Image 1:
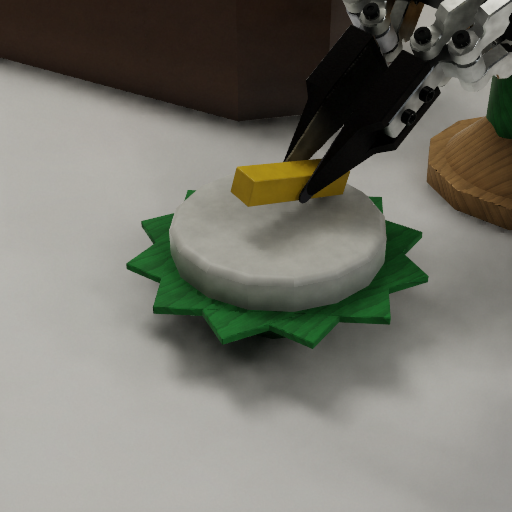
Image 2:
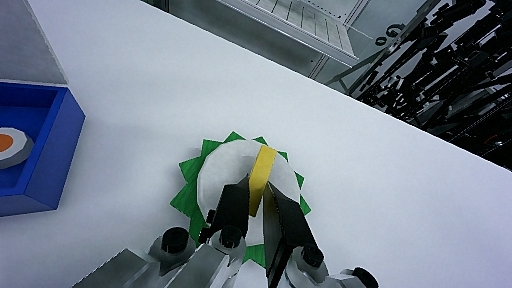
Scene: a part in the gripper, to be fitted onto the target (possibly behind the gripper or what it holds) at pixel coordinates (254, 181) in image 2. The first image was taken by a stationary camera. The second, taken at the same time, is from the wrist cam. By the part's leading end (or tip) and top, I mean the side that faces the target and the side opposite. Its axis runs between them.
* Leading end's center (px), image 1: [288, 193]
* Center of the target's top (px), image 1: [278, 216]
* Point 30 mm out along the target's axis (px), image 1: [278, 139]
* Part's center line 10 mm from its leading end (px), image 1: [295, 168]
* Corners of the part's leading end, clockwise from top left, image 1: [229, 192], [324, 180], [343, 195], [247, 208]
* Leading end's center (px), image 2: [256, 181]
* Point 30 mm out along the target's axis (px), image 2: [272, 162]
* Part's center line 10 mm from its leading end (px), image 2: [259, 177]
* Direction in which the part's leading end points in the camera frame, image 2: [-0.18, 0.40, 0.90]
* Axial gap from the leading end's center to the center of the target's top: 0.008 m
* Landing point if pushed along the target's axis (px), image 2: [252, 185]
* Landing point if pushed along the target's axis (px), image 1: [287, 214]
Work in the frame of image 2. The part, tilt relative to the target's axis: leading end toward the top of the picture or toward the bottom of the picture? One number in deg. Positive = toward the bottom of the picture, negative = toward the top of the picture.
-11
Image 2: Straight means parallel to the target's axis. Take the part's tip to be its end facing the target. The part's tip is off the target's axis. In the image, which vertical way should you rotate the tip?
Down
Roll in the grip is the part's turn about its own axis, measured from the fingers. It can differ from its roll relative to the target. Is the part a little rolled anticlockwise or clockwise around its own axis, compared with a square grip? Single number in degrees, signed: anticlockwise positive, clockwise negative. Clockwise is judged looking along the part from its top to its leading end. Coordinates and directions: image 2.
-8
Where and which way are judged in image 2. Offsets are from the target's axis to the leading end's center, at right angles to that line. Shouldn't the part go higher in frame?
Yes
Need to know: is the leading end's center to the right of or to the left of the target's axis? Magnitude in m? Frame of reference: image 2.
0.002 m left
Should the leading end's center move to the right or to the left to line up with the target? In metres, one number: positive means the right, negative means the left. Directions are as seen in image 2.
0.002
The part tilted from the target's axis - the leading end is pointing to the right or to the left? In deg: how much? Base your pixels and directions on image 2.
9° right
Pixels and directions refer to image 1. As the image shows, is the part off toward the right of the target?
Yes
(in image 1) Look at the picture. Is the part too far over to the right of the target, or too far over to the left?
right
